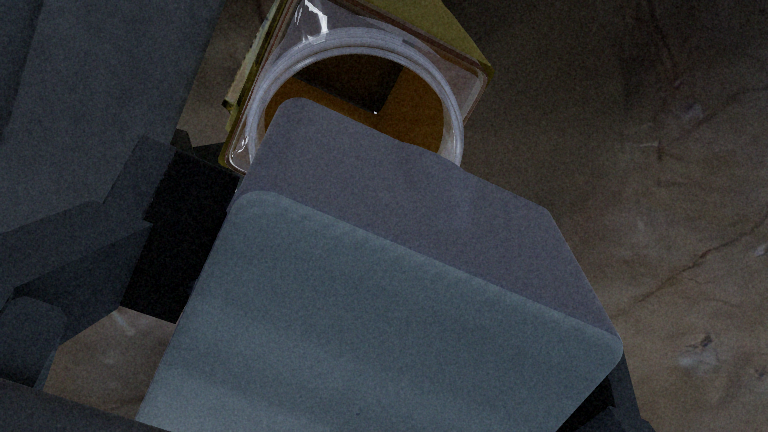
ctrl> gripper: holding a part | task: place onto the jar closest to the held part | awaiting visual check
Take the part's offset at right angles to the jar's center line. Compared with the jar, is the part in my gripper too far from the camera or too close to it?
It's too far from the camera.
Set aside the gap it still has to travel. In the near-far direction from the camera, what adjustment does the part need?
Move it nearer the camera.
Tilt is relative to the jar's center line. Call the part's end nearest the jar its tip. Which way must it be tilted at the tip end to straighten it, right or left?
left
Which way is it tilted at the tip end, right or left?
right
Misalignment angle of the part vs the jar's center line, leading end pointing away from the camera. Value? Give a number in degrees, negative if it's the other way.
-5
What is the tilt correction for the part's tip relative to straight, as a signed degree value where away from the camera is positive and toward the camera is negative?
+5°
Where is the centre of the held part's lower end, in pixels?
(363, 267)
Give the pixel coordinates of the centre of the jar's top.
(356, 154)
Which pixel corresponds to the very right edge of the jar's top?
(463, 148)
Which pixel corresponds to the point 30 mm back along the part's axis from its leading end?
(358, 389)
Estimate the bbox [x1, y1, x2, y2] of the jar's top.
[247, 47, 462, 248]
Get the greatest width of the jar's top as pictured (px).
215 px
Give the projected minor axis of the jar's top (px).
200 px
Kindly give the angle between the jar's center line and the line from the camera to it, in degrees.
21°
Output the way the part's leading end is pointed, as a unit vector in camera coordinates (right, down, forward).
[0.00, -0.52, 0.85]
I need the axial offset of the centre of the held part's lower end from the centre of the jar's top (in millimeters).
37.2 mm
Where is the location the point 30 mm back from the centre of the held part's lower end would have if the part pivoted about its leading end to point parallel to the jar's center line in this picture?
(369, 375)
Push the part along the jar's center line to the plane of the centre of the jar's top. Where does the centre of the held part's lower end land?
(357, 184)
